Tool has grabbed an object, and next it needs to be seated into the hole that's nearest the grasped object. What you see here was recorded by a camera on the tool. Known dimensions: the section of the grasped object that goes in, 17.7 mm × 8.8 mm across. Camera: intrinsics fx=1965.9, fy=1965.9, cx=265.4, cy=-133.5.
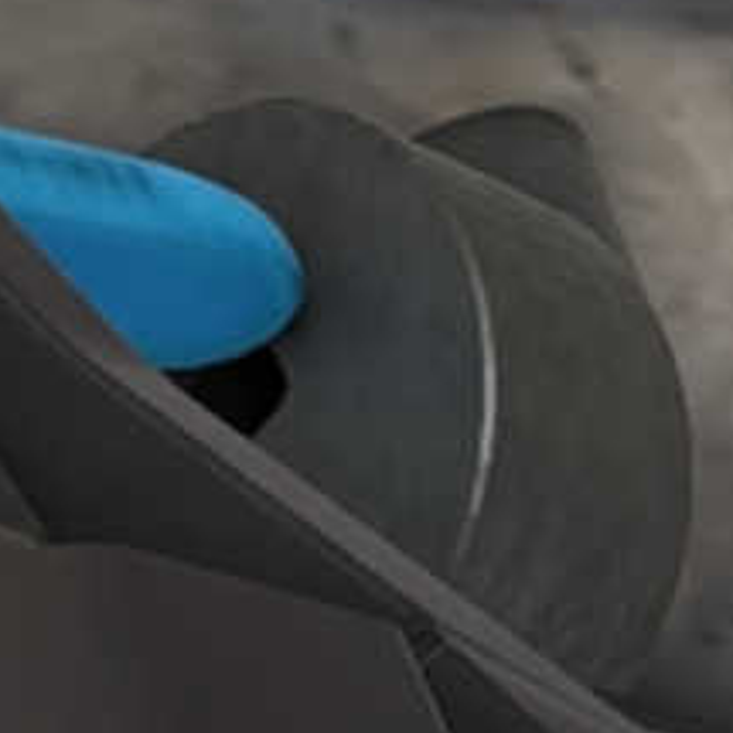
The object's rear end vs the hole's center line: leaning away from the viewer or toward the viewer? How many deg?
Toward, 7°
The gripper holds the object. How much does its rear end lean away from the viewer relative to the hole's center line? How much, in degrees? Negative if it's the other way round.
-7
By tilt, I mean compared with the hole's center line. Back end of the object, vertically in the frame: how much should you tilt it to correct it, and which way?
5°, up
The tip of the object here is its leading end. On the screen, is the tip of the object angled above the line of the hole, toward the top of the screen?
Yes
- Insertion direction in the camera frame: [0.65, 0.37, 0.66]
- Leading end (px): [267, 296]
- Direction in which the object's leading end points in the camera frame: [0.58, 0.29, 0.76]
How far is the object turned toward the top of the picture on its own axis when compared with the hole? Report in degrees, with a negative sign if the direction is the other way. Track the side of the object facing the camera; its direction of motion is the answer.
-4
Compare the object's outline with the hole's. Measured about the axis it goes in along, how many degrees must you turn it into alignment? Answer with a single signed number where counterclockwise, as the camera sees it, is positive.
+4 degrees
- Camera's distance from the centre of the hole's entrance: 19.4 cm
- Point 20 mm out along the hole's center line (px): [61, 377]
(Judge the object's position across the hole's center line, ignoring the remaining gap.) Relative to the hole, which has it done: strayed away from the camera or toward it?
toward
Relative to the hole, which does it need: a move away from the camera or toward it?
away
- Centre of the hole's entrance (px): [212, 420]
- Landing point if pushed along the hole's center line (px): [276, 299]
